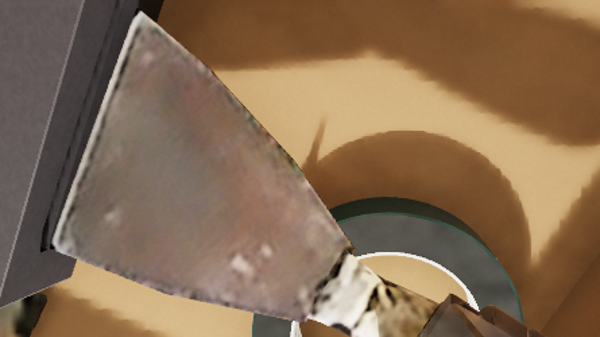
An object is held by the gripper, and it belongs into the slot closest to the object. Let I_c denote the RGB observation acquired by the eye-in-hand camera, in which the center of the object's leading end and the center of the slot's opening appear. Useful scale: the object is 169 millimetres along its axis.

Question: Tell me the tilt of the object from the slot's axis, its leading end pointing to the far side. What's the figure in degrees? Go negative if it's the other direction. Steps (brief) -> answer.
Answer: If it were straight, the object would be seen about 58° from end-on
It's seen about 63° from end-on
Its back end leans 63 - 58 = 5° to the far side, so its leading end points to the near side
So: -5
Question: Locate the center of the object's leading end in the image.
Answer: (88, 137)
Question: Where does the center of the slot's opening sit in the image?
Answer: (77, 133)
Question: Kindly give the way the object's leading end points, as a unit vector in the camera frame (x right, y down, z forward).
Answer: [-0.86, -0.51, 0.03]
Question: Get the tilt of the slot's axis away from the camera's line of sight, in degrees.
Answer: 57°
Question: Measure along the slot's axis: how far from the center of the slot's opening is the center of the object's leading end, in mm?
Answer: 2.2 mm
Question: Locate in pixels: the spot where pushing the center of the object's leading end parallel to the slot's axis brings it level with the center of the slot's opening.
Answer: (82, 133)
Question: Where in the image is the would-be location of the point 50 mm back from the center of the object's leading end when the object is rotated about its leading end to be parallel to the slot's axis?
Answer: (242, 227)
